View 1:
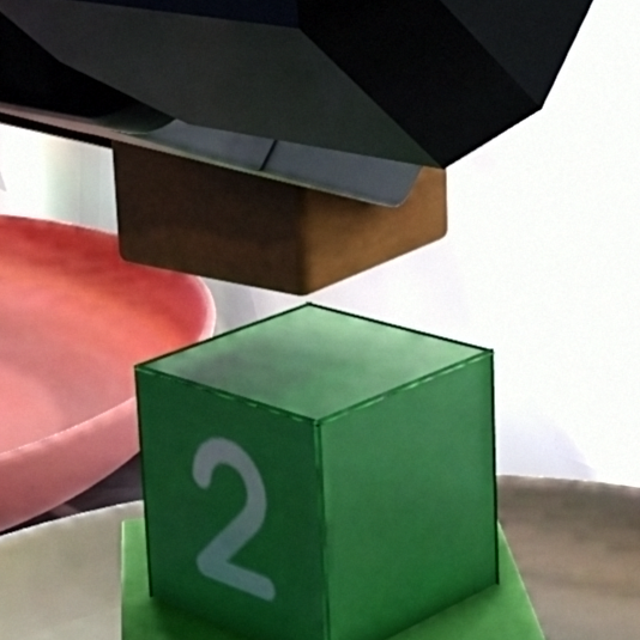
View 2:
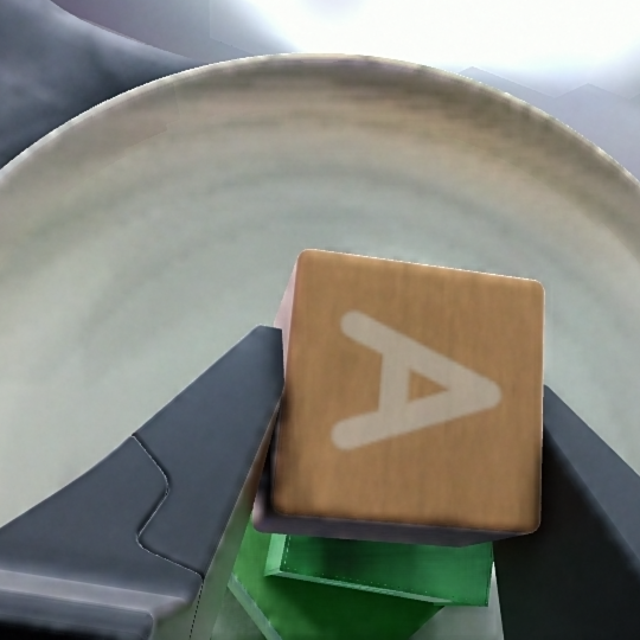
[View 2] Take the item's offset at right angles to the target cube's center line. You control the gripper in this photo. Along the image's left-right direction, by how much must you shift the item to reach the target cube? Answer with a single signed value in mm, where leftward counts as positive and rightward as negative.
-7.3 mm
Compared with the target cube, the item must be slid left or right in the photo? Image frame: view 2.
Right
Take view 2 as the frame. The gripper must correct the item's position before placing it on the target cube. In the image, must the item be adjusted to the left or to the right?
To the right
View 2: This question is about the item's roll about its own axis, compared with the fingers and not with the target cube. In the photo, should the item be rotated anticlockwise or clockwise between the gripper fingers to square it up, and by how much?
It should be rotated 5° clockwise between the fingers.
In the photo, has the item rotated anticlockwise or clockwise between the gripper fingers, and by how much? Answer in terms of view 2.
It has rotated 5° anticlockwise between the fingers.
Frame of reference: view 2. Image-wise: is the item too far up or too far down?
Too far up
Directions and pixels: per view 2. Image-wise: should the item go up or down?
Down
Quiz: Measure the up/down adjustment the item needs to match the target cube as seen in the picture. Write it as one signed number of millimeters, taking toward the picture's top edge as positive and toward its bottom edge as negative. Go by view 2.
-5.3 mm
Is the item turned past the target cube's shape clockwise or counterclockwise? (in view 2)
counterclockwise
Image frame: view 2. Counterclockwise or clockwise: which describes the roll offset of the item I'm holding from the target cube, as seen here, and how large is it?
Counterclockwise, 6°.
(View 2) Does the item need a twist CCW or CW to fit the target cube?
It needs a 6° twist CW.
